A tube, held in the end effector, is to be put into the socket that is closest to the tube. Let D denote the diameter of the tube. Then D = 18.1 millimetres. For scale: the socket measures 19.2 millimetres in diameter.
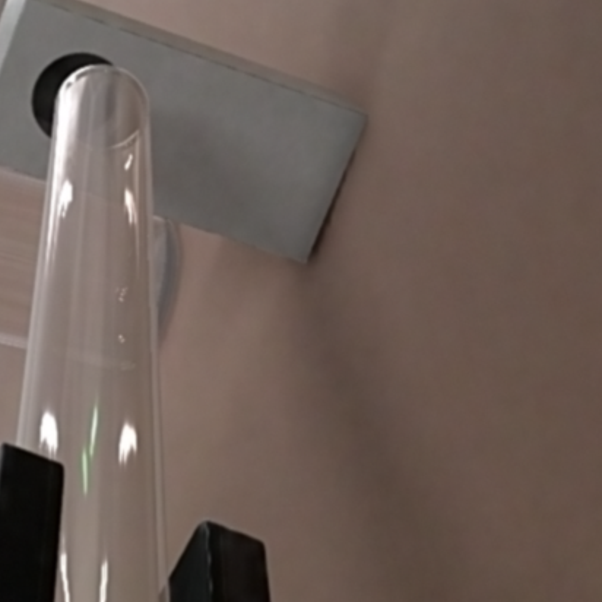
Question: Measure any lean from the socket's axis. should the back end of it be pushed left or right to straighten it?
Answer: right

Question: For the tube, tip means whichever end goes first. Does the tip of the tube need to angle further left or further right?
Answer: Further left

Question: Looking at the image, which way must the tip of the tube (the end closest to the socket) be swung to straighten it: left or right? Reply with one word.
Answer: left

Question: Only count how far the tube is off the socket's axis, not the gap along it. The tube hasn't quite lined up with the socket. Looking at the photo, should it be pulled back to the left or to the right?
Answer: It should be pulled back to the left.

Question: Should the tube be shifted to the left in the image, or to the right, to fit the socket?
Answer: It should be shifted to the left.

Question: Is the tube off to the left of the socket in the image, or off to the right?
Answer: It's off to the right.

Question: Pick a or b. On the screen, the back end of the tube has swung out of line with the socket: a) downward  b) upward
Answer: a
